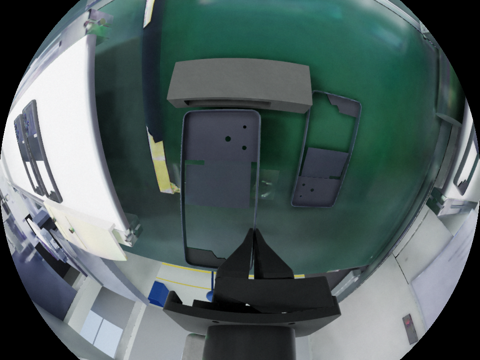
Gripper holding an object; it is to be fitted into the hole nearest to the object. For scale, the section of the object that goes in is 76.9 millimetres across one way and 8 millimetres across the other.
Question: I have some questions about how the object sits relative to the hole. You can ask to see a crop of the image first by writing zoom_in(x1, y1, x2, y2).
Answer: zoom_in(60, 0, 330, 270)
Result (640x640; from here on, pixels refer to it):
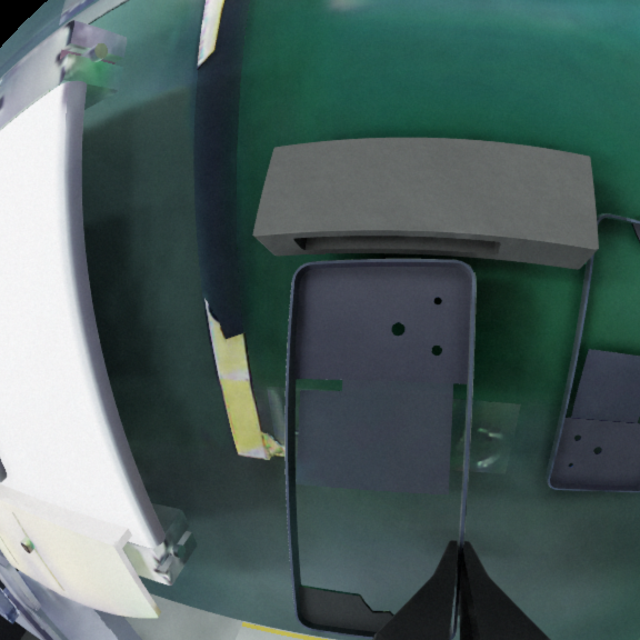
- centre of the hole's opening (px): (395, 242)
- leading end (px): (382, 260)
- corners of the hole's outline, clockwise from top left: (292, 238), (501, 242), (497, 254), (302, 250)
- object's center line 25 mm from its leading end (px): (379, 318)
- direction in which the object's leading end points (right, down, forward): [0.04, -1.00, -0.08]
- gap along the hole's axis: 4.2 mm
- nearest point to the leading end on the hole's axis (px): (394, 252)
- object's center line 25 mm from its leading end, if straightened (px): (377, 318)
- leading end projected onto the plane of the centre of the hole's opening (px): (383, 251)
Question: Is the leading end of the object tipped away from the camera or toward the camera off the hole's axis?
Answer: toward
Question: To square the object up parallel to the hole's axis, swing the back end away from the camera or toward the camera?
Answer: toward
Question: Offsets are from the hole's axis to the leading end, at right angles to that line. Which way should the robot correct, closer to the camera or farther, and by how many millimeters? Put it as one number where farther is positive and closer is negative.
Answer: -10.1 mm
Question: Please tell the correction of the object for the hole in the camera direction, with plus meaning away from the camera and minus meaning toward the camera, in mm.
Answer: -10.1 mm
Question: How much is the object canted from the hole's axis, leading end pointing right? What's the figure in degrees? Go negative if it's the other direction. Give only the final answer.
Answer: -2
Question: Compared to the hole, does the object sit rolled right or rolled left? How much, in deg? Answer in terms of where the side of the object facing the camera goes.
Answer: left, 1°
